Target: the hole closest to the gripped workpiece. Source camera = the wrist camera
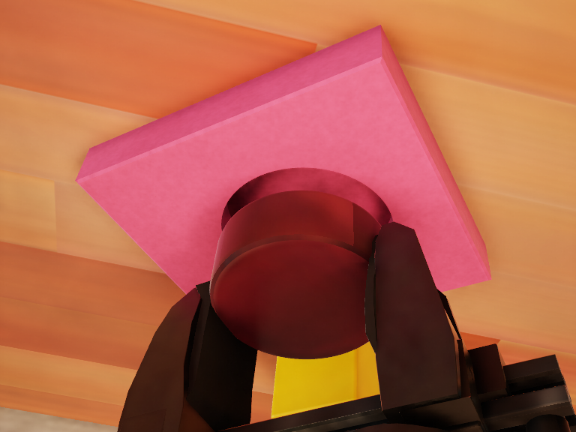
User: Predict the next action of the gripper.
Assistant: Swing the gripped workpiece's rear end 4° away from the camera, pivoting on its leading end. Shift the gripped workpiece 2 mm away from the camera. Then push it straight in.
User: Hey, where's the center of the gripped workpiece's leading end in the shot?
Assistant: (304, 254)
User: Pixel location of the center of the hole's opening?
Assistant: (307, 232)
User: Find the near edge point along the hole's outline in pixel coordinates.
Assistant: (312, 167)
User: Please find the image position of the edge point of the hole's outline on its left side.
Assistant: (221, 226)
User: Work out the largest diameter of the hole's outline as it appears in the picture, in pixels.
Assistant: 173
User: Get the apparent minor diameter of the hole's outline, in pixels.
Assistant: 119
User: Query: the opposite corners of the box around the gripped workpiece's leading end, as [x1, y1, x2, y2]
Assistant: [218, 187, 390, 310]
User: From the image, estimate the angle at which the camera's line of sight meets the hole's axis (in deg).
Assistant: 47
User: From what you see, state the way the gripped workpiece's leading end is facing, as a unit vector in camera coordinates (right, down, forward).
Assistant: [0.05, -0.66, 0.75]
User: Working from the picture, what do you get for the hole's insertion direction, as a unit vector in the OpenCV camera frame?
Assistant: [0.07, -0.71, 0.70]
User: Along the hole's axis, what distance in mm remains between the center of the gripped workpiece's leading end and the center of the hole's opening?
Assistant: 9 mm
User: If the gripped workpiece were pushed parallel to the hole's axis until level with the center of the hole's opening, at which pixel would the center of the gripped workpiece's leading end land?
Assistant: (306, 228)
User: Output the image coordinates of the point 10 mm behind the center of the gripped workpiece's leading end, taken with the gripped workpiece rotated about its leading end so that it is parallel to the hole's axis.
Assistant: (301, 286)
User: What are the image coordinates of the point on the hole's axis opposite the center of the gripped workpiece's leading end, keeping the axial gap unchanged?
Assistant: (305, 259)
